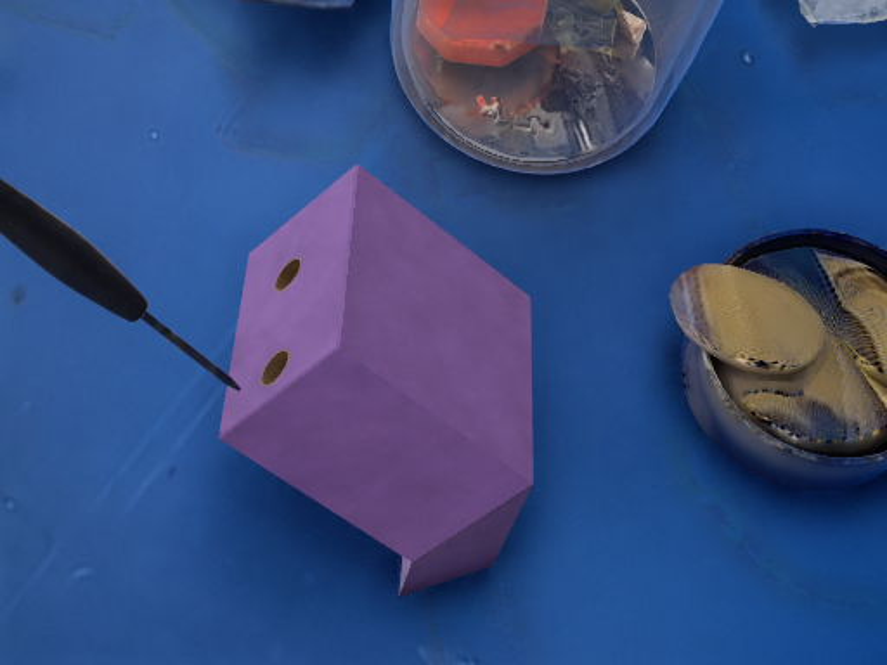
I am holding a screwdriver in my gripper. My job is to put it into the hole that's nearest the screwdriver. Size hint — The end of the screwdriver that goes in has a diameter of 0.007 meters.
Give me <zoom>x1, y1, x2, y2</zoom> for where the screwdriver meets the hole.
<zoom>150, 270, 370, 490</zoom>
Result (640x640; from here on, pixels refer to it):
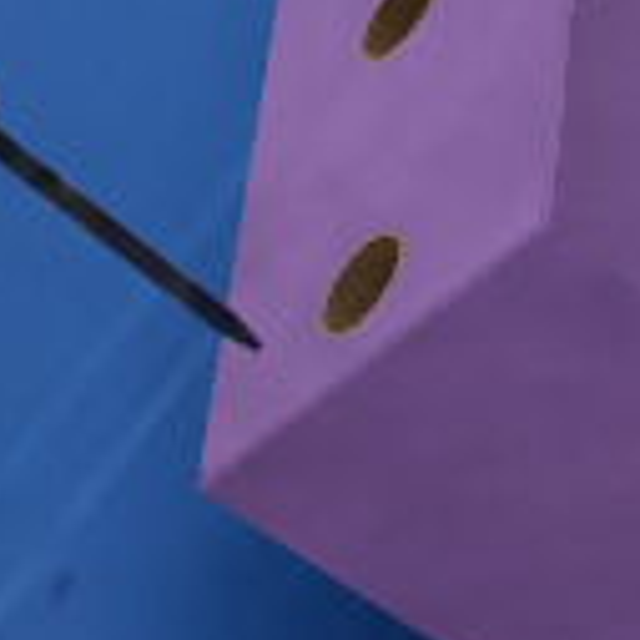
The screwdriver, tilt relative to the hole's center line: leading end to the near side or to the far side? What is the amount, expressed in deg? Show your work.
Leading end at [260, 349]
10 mm back along its center line: [147, 261]
If it were straight, that would be at [142, 271]
The difference has a component of 2.2 px to the far side
At about 5.65 px/mm, that's 2.2 / 5.65 = 0.4 mm
Its back end leans asin(0.4 / 10) = 2° that way, so its leading end points to the near side
=> Near side, 2 degrees
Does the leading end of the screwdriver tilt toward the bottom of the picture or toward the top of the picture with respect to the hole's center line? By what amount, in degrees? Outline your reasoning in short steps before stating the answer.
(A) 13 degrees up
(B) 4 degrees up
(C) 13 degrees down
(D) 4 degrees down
Leading end at [260, 349]
10 mm back along its center line: [147, 261]
If it were straight, that would be at [142, 271]
The difference has a component of 10.6 px toward the top of the picture
At about 15.39 px/mm, that's 10.6 / 15.39 = 0.7 mm
Its back end leans asin(0.7 / 10) = 4° that way, so its leading end points toward the bottom of the picture
=> D
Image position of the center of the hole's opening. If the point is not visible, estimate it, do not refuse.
[361, 284]
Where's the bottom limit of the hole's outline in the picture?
[328, 332]
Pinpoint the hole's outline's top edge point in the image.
[393, 236]
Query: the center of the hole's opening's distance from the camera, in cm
34.2 cm
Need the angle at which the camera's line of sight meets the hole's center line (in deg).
66 degrees
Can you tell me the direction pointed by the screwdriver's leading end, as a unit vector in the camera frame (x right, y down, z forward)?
[0.69, 0.59, 0.42]
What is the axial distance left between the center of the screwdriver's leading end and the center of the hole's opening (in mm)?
3.8 mm
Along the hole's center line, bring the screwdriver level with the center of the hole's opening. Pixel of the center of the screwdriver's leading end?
[304, 378]
